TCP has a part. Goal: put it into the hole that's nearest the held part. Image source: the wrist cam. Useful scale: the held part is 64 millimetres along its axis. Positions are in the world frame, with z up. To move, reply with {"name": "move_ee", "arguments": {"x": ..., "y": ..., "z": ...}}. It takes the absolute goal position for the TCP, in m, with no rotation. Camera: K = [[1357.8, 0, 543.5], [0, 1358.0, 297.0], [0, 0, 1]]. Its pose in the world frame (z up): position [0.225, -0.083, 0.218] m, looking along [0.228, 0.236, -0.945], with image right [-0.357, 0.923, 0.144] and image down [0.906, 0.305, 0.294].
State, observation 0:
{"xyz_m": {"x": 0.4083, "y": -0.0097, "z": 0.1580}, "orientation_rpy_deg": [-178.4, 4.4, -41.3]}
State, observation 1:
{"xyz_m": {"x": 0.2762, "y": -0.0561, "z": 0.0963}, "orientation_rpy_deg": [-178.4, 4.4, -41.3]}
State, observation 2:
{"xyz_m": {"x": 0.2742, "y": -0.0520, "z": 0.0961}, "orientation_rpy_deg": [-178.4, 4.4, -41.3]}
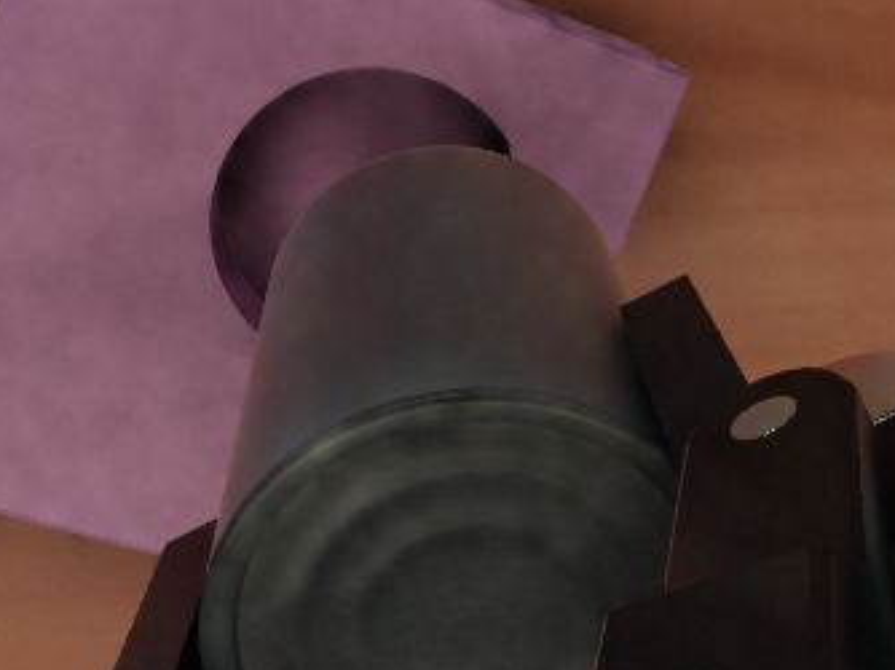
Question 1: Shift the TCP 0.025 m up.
{"name": "move_ee", "arguments": {"x": 0.2742, "y": -0.0520, "z": 0.1211}}
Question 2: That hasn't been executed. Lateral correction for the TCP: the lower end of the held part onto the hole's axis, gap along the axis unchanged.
{"name": "move_ee", "arguments": {"x": 0.2727, "y": -0.0610, "z": 0.0961}}
